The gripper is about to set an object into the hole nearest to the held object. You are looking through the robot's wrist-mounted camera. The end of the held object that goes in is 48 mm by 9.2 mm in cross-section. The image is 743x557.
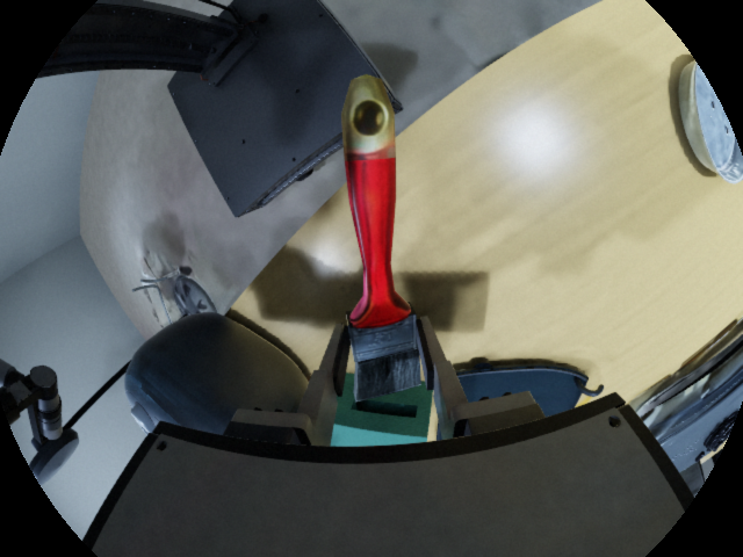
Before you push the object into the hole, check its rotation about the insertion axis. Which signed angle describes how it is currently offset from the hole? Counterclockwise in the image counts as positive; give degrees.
+26.5°
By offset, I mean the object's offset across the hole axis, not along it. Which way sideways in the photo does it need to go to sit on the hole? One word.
left
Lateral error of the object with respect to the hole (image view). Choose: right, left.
Right
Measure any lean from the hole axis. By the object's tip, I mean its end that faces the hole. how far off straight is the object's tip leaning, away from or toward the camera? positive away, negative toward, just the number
+5.5°
